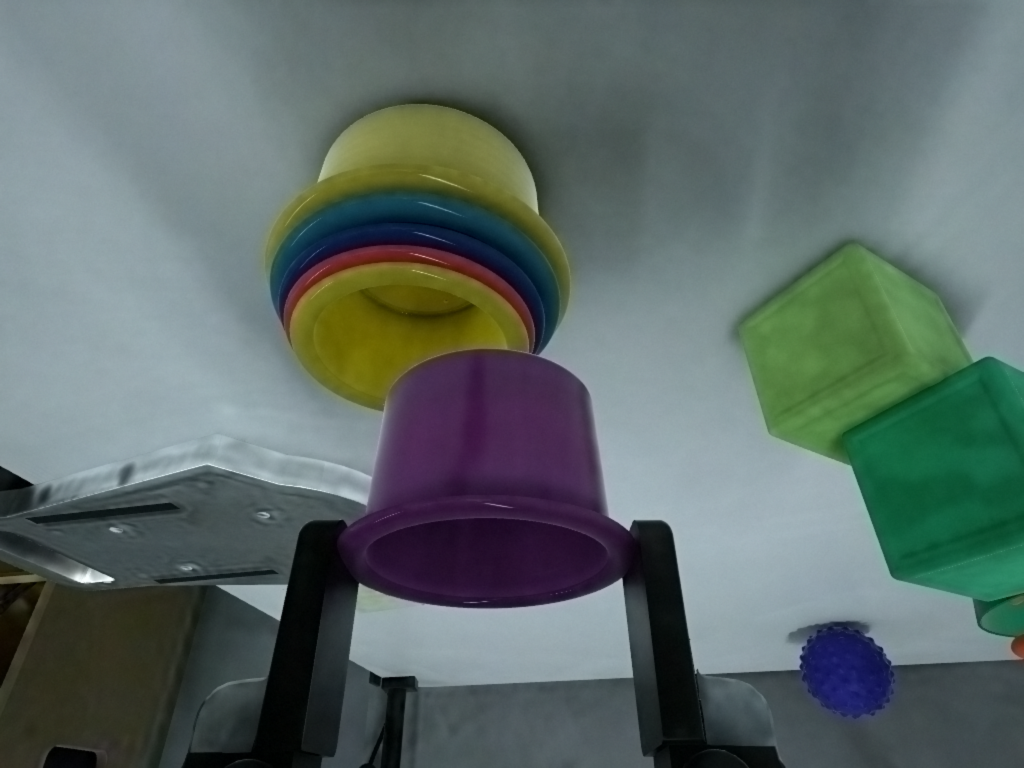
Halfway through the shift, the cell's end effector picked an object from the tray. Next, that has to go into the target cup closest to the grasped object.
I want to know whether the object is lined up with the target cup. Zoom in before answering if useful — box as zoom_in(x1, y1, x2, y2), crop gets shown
zoom_in(270, 160, 860, 750)
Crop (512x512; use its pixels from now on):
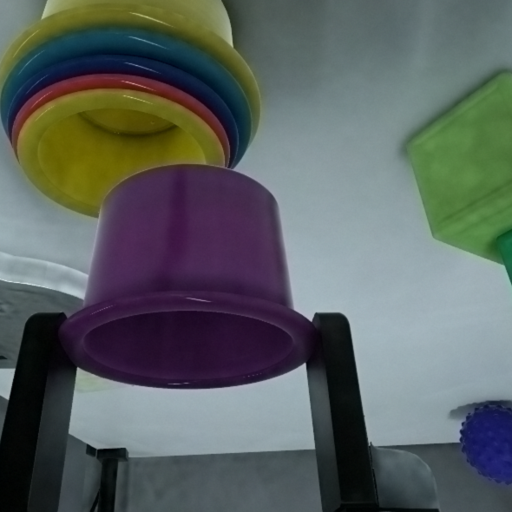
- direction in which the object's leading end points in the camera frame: [-0.01, -0.82, 0.58]
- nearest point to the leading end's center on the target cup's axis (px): (115, 239)
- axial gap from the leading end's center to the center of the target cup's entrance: 26 mm
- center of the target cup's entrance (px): (122, 169)
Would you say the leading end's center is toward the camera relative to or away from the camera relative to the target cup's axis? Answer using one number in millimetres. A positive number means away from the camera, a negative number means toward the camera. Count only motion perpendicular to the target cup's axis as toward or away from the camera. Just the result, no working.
-16
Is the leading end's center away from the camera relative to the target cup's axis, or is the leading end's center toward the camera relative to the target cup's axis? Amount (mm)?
16 mm toward
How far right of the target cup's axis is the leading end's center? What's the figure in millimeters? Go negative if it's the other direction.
21
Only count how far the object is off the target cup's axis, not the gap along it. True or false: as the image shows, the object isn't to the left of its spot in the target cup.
True
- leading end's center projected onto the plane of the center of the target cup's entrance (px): (191, 140)
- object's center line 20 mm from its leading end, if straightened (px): (189, 278)
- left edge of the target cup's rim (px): (35, 164)
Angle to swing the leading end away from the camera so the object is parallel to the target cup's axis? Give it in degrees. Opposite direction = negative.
0
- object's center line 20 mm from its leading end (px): (189, 278)
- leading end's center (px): (190, 212)
